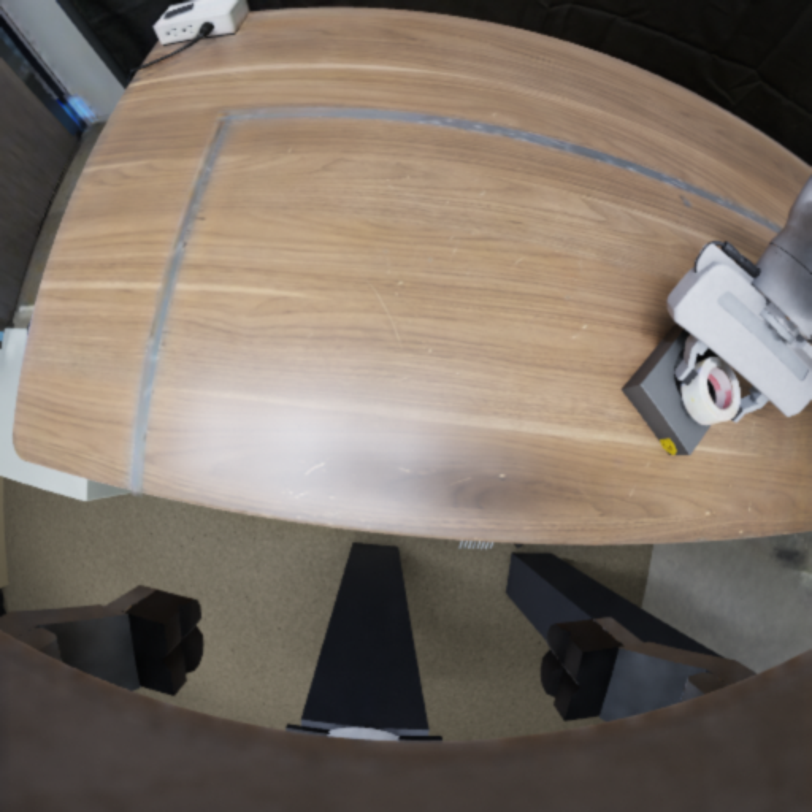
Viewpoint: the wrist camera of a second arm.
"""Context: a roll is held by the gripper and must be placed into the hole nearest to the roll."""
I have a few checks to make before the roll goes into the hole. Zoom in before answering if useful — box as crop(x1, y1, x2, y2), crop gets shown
crop(600, 280, 800, 480)
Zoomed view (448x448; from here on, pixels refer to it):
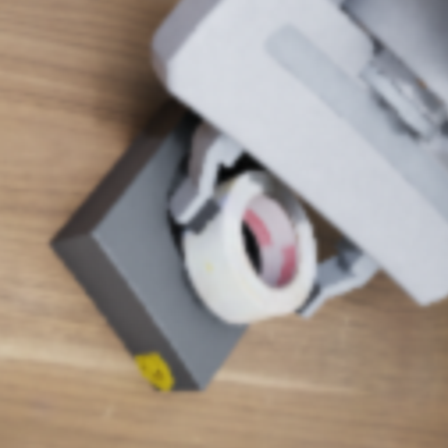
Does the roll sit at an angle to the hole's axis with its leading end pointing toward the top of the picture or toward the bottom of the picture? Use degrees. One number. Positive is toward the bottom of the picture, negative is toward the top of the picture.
6.1
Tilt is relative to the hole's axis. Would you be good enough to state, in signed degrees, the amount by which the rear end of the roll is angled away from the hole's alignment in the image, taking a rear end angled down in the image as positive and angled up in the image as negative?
-6.1°
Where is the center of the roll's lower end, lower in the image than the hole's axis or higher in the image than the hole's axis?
Lower
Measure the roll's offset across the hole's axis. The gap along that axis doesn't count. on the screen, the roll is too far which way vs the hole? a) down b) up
a
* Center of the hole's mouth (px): (219, 216)
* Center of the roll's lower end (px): (231, 256)
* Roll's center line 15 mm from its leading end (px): (252, 249)
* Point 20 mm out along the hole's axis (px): (246, 210)
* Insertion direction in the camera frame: [-0.06, 0.09, 0.99]
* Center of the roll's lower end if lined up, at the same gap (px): (225, 215)
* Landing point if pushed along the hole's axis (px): (225, 257)
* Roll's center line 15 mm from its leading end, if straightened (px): (252, 252)
